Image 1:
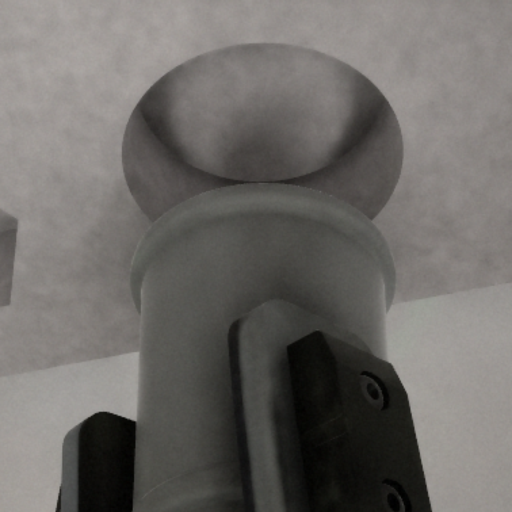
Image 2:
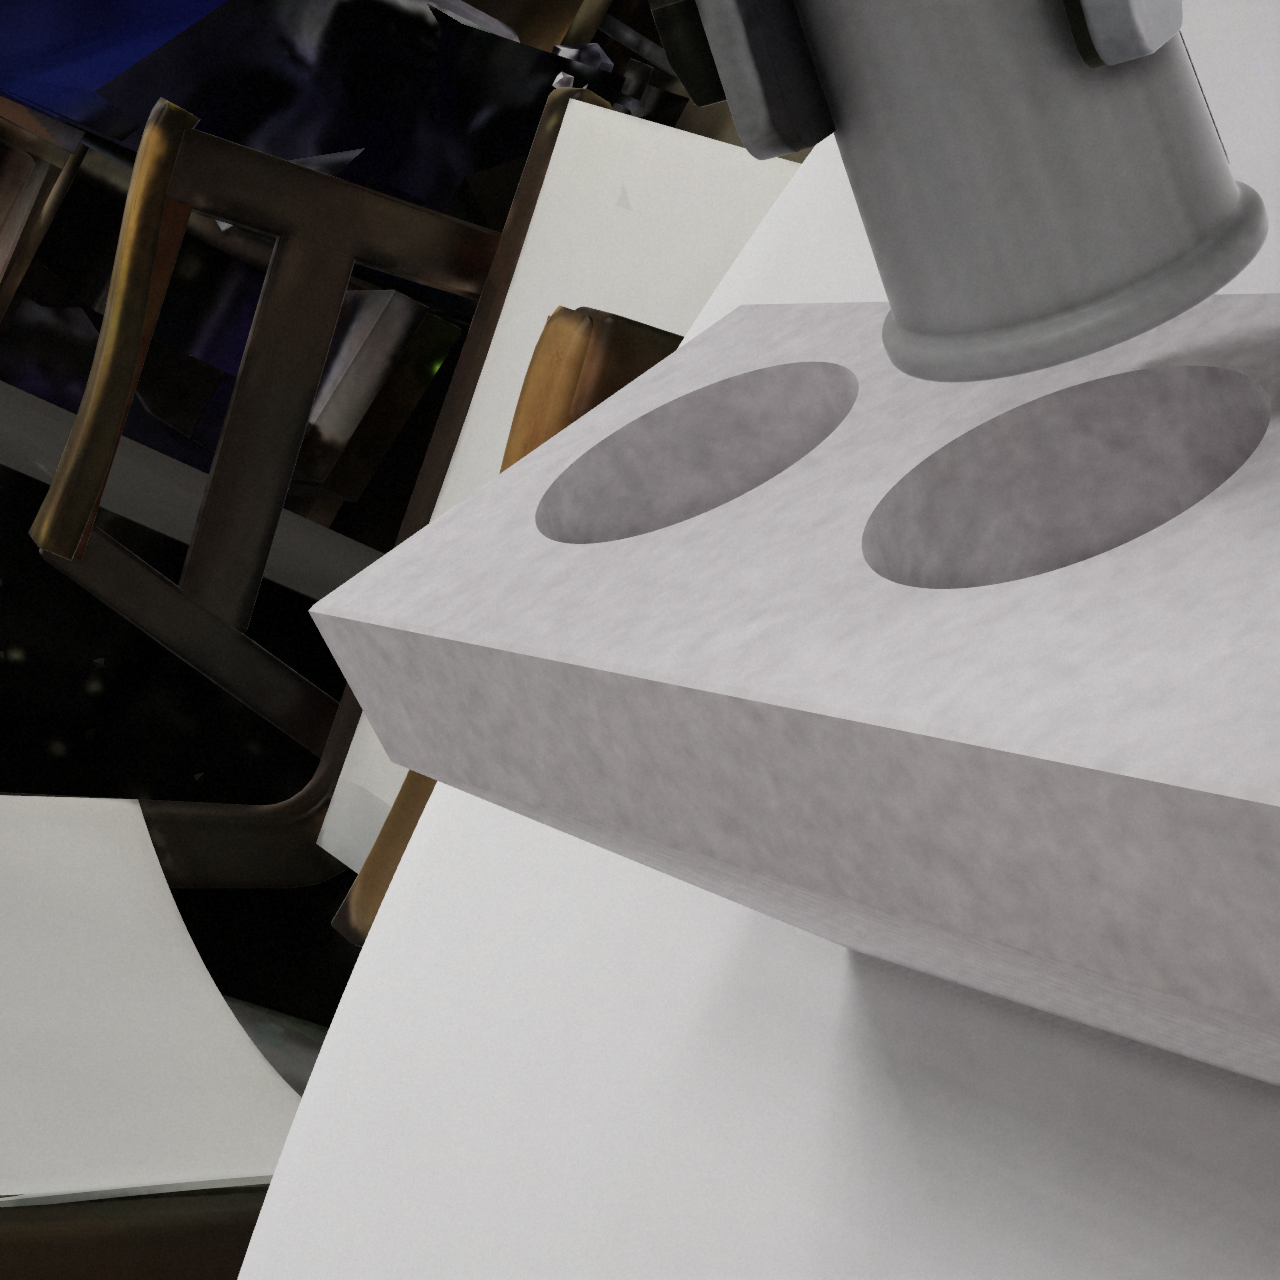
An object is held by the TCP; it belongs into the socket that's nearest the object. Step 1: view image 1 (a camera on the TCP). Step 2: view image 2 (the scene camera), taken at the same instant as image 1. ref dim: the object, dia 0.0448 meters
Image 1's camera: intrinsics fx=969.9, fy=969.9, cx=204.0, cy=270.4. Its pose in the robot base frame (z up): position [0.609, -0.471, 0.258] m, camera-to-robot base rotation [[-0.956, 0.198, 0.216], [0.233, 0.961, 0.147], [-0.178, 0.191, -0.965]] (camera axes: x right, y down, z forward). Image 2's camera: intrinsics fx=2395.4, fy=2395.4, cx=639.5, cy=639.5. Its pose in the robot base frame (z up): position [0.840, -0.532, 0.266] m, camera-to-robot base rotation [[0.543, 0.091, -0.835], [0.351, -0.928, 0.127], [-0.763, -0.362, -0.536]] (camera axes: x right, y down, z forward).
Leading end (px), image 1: (262, 276)
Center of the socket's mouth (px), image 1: (261, 163)
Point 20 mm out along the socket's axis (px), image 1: (262, 242)
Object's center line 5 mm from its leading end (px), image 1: (262, 298)
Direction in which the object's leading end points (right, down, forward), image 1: [0.04, -0.72, 0.69]
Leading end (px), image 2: (1077, 294)
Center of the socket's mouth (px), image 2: (1060, 472)
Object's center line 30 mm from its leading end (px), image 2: (988, 49)
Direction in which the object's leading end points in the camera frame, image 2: [0.39, 0.83, 0.39]
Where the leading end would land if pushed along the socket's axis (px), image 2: (1129, 430)
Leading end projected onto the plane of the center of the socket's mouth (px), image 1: (261, 205)

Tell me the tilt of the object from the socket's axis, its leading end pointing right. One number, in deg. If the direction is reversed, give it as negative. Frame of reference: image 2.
-1

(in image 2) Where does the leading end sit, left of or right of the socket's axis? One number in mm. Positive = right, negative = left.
9

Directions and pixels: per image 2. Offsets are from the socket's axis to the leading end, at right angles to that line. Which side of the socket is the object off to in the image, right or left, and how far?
Right, 9 mm

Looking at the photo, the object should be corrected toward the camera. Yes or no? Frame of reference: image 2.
Yes
